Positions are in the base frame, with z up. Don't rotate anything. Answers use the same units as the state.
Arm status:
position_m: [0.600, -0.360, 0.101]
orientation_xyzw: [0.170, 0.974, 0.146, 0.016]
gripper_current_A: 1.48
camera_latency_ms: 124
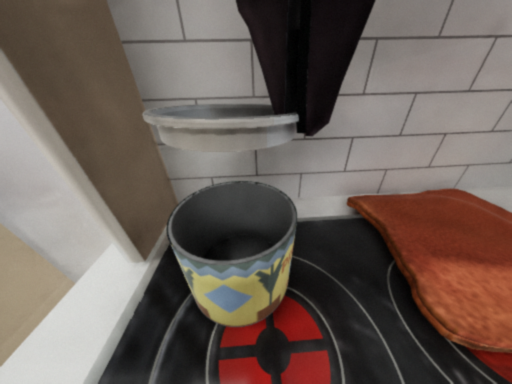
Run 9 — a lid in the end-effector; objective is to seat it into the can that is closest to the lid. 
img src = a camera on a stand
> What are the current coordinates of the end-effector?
[0.600, -0.360, 0.101]
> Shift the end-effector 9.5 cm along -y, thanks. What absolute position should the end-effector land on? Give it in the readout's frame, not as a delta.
[0.600, -0.455, 0.101]
